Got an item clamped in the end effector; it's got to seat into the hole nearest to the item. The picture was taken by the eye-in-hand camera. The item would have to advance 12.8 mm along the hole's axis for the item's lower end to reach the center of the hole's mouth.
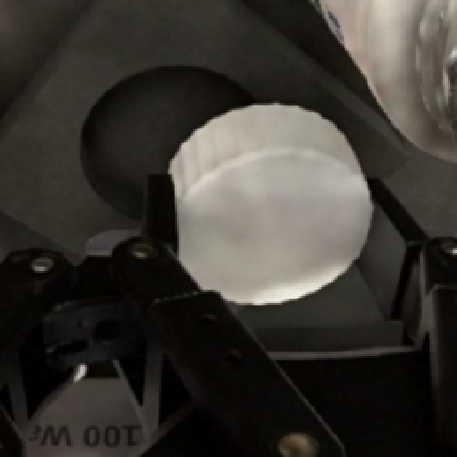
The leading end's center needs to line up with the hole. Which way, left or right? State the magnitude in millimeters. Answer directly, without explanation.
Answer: 20.9 mm left

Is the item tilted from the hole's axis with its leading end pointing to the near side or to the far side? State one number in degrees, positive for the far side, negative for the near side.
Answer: -1.0

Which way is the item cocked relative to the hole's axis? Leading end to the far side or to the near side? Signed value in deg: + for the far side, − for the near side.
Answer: -1.0

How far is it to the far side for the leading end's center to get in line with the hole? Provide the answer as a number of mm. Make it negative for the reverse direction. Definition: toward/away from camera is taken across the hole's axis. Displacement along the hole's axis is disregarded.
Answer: -8.2

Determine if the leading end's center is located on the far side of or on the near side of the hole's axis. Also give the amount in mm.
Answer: 8.2 mm to the far side

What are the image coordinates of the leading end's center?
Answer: (262, 187)

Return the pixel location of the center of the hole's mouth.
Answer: (175, 151)

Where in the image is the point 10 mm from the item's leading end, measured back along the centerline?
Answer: (268, 211)

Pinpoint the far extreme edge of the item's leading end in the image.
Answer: (272, 256)

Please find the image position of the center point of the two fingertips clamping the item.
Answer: (261, 204)

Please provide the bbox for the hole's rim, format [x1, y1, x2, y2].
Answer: [79, 65, 269, 225]

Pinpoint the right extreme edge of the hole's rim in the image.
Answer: (269, 132)

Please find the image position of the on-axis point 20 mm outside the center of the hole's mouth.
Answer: (180, 195)

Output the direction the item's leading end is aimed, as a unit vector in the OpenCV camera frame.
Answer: [-0.02, -0.50, 0.86]

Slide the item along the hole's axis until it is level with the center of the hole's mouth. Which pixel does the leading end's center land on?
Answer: (254, 160)

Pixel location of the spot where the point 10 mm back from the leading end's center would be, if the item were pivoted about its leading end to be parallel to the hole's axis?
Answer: (268, 211)

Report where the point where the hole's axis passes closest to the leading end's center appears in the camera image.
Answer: (178, 179)
